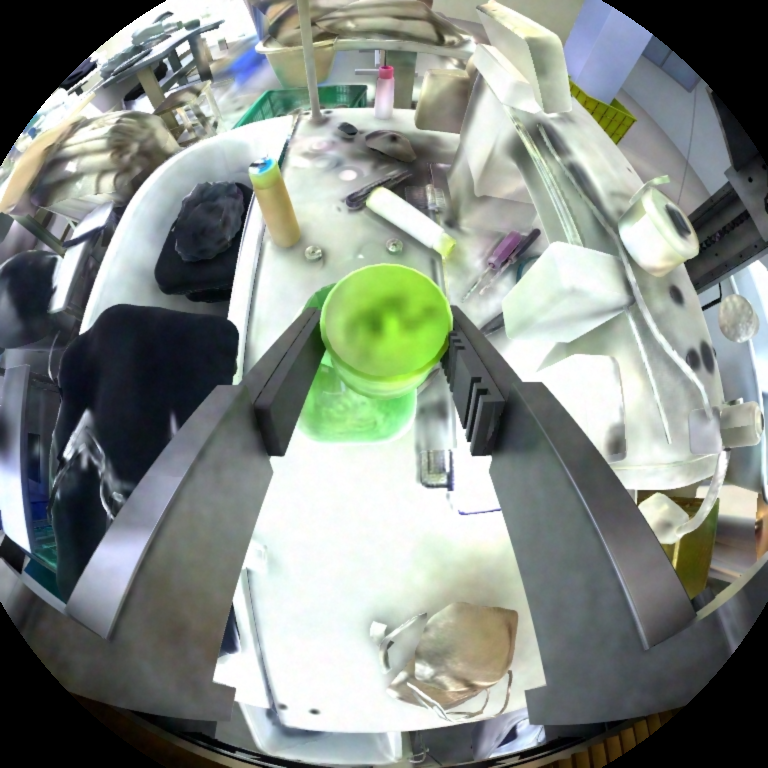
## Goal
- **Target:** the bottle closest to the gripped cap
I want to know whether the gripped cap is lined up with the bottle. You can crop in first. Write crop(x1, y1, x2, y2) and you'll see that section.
crop(240, 180, 550, 490)
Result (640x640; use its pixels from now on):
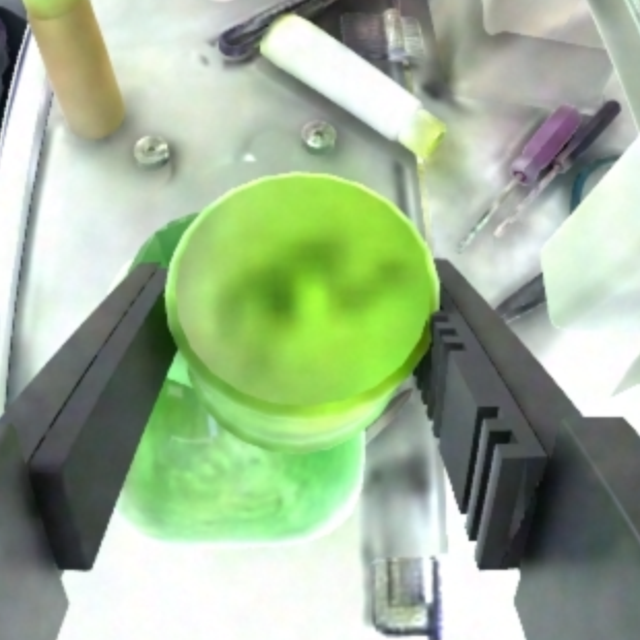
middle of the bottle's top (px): (205, 277)
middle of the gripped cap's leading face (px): (294, 346)
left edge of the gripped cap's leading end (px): (185, 356)
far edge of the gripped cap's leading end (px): (284, 247)
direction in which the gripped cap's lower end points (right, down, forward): [0.02, 0.17, 0.99]
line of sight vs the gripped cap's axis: 16.6 deg
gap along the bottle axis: 3.9 mm
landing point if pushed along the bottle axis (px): (293, 353)
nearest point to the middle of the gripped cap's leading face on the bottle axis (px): (203, 268)
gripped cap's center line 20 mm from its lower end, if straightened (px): (300, 302)
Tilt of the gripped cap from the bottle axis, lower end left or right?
right
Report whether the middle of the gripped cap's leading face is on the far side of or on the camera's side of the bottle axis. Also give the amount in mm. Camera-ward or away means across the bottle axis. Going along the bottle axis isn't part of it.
15.9 mm to the camera's side
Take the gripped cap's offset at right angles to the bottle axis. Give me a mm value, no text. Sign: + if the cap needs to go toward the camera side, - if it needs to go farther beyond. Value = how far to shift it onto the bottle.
-15.9
